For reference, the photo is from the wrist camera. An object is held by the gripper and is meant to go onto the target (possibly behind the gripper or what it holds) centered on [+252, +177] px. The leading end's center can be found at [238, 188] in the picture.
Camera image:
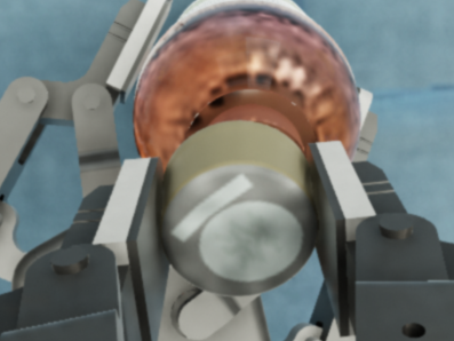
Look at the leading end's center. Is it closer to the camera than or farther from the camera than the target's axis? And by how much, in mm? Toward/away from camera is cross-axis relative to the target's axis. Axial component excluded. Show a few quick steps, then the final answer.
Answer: Leading end at [238, 188], target at [252, 177]
Gap along the axis ≈ 5.9 mm
Pushed straight on, it lands at [238, 178]
Its miss has a component of 1.1 px farther from the camera
Scale that way ≈ 4.41 px/mm
Offset = 1.1 / 4.41 = 0.2 mm
Answer: Farther, 0.2 mm
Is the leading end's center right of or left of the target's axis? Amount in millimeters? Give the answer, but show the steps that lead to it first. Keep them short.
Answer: Leading end at [238, 188], target at [252, 177]
Gap along the axis ≈ 5.9 mm
Pushed straight on, it lands at [238, 178]
Its miss has a component of 14.2 px left
Scale that way ≈ 4.66 px/mm
Offset = 14.2 / 4.66 = 3.0 mm
Answer: Left, 3.0 mm
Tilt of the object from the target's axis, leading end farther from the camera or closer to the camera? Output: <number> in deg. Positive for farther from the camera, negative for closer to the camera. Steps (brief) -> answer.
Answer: If it were straight, the object would be seen about 19° from end-on
It's seen about 29° from end-on
Its tail end leans 29 - 19 = 10° farther from the camera, so its leading end points closer to the camera
Answer: -10
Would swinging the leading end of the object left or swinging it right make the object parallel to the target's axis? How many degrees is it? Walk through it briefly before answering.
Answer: Leading end at [238, 188]
10 mm back along its center line: [239, 213]
If it were straight, that would be at [238, 205]
The difference has a component of 1.0 px right
At about 5.2 px/mm, that's 1.0 / 5.2 = 0.2 mm
Its tail end leans asin(0.2 / 10) = 1° that way, so its leading end points left
Answer: Right, 1 degree
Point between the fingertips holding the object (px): [239, 205]
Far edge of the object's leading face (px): [239, 250]
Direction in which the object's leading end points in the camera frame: [-0.13, -0.39, 0.91]
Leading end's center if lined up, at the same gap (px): [253, 186]
